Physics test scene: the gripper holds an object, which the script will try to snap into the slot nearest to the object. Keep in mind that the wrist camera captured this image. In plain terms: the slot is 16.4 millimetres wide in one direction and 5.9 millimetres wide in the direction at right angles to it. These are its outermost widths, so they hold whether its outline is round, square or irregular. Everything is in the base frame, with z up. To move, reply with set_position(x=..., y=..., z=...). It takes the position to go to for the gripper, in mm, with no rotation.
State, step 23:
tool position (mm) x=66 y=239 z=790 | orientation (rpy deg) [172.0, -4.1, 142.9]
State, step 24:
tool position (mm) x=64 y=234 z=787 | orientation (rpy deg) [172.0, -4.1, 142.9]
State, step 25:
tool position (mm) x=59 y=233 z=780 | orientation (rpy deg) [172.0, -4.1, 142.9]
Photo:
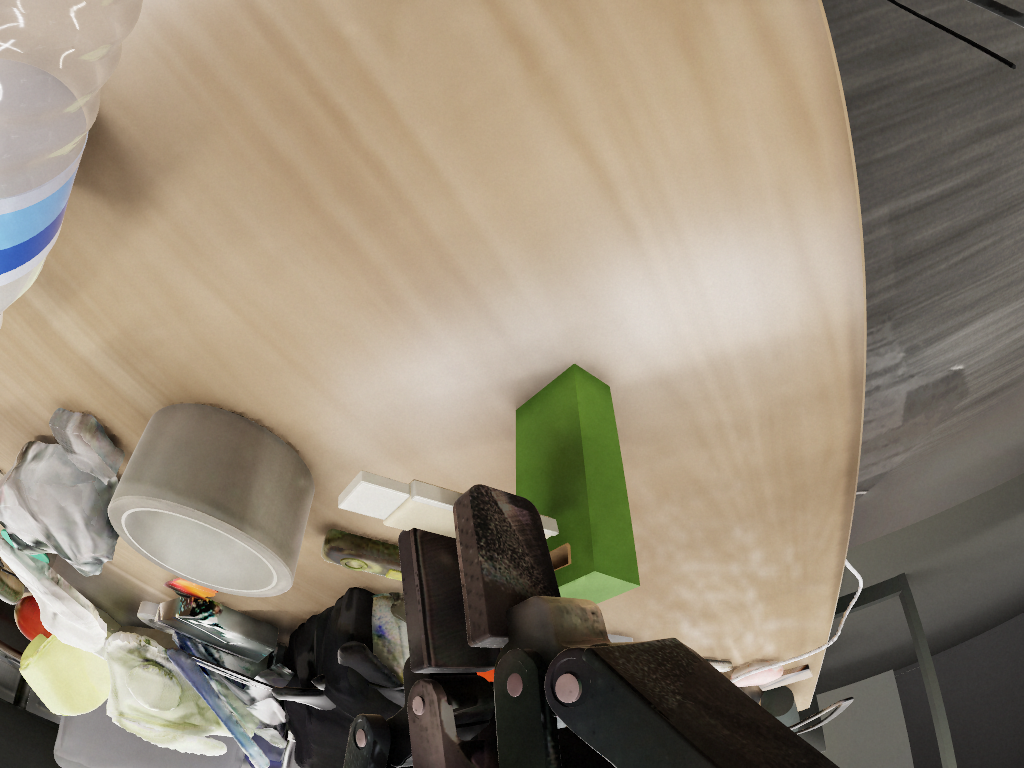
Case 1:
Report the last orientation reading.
[172.0, -4.1, 142.9]

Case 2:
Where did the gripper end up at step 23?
x=66 y=239 z=790
